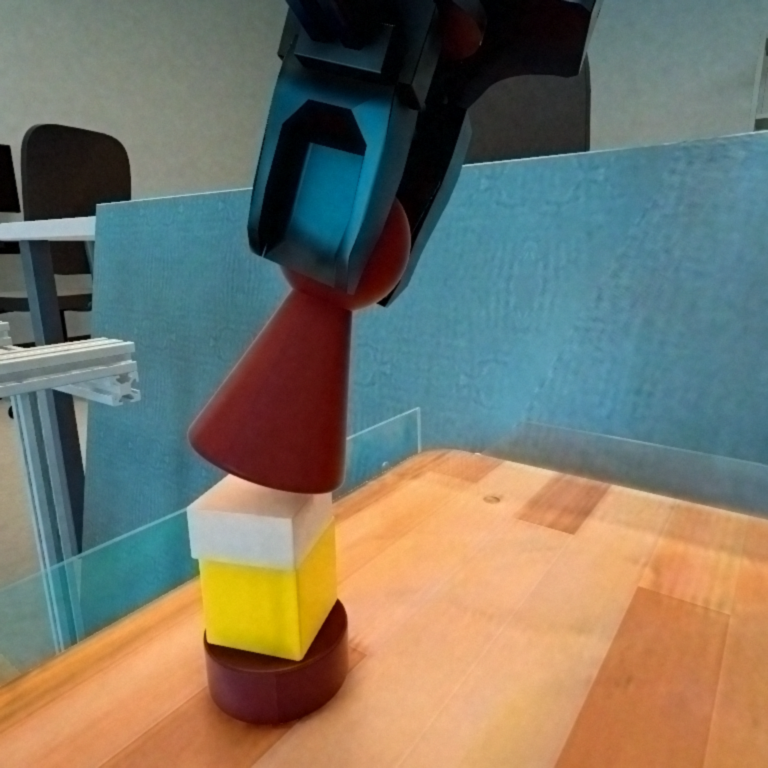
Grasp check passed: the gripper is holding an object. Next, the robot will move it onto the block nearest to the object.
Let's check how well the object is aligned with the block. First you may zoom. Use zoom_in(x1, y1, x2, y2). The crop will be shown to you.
zoom_in(60, 250, 450, 640)
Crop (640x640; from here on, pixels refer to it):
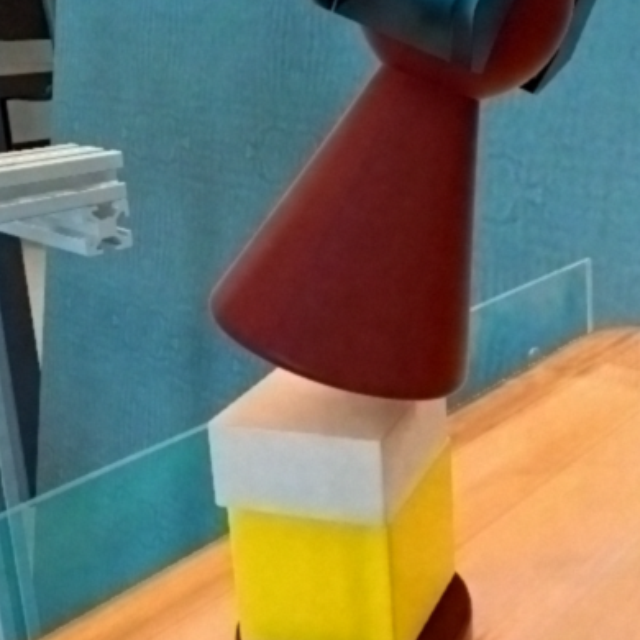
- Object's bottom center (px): (339, 342)
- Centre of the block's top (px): (333, 391)
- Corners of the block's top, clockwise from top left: (203, 422), (295, 351), (447, 364), (382, 442)
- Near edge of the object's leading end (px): (344, 395)
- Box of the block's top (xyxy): [203, 351, 447, 442]
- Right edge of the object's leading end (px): (462, 376)
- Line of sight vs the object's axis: 72 degrees
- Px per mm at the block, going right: 6.4
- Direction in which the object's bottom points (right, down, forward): [-0.35, 0.93, 0.13]
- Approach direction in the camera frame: [0.01, 0.97, 0.24]
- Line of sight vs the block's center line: 66 degrees
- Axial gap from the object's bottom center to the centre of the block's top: 11.6 mm
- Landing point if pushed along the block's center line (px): (344, 414)
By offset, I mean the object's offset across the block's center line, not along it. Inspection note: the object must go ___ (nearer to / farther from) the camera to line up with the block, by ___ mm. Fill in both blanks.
Farther from, 8.8 mm
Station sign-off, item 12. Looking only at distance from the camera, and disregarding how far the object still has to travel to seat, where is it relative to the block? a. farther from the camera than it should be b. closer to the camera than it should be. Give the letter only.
b
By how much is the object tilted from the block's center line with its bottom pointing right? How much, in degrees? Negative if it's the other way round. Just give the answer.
-22
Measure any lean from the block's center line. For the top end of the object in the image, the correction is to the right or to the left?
left
